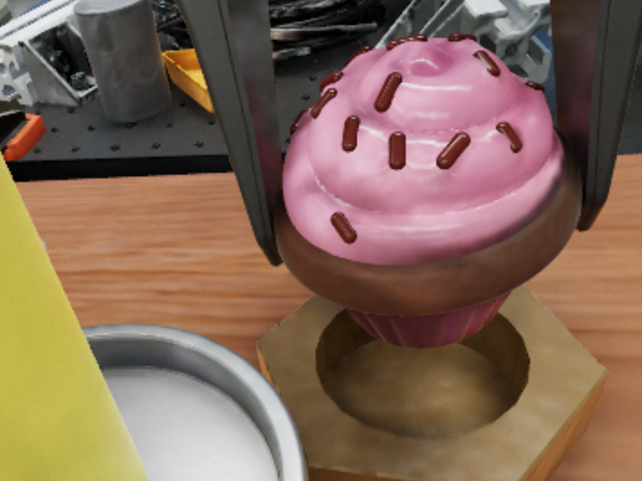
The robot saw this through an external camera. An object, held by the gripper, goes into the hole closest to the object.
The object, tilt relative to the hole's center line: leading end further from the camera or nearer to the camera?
Further

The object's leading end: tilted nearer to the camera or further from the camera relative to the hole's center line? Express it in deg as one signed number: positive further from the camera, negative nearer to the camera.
4.5

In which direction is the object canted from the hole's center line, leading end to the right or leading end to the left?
Right

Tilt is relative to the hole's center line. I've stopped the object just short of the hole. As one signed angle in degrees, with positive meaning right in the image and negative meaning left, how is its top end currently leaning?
-5.7°

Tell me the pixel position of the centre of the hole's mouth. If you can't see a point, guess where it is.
[418, 354]

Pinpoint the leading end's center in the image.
[424, 296]

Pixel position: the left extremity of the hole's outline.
[315, 348]

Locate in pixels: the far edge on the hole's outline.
[423, 287]

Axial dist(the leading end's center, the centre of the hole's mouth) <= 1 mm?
No

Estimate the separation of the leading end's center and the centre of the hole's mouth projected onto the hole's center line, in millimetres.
17.6

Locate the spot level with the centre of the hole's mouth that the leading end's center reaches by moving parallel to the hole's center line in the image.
[420, 355]
